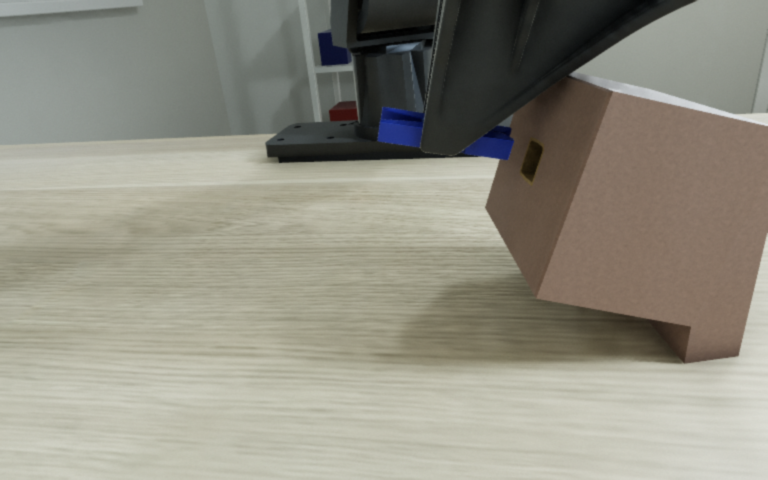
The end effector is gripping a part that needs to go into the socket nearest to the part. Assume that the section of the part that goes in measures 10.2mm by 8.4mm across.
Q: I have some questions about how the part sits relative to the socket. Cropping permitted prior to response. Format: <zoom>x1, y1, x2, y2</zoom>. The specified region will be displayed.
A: <zoom>470, 90, 580, 200</zoom>
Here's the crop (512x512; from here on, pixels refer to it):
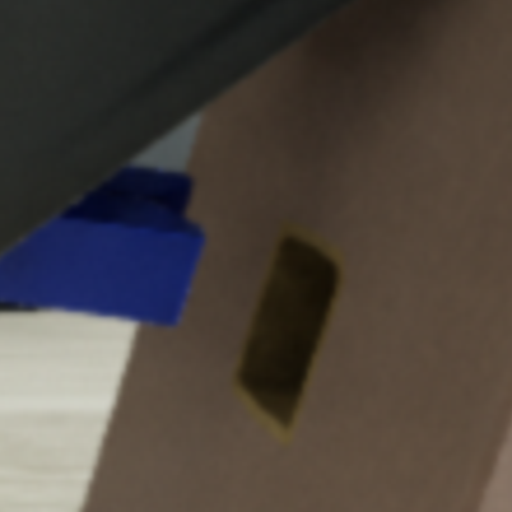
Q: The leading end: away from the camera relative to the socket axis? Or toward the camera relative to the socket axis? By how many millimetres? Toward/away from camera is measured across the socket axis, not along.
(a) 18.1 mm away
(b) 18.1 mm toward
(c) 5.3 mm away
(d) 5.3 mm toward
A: c
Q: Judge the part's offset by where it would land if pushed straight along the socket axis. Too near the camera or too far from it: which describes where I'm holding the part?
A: Too far from it.
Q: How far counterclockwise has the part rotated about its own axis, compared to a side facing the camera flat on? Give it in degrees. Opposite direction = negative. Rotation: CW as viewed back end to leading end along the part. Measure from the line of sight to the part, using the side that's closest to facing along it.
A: -29
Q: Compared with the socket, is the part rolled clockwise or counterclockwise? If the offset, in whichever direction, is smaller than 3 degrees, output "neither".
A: Clockwise
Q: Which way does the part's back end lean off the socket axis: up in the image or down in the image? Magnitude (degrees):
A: Down, 3 degrees
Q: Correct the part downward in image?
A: Yes
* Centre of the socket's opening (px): [286, 327]
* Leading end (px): [187, 251]
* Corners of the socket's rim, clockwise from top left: [286, 224], [342, 269], [286, 436], [236, 380]
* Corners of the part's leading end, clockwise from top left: [195, 173], [207, 238], [178, 329], [167, 263]
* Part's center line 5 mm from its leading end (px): [119, 240]
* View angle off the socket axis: 71 degrees
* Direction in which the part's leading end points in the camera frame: [0.99, 0.15, 0.01]
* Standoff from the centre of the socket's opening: 6.9 mm
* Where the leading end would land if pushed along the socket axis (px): [276, 270]
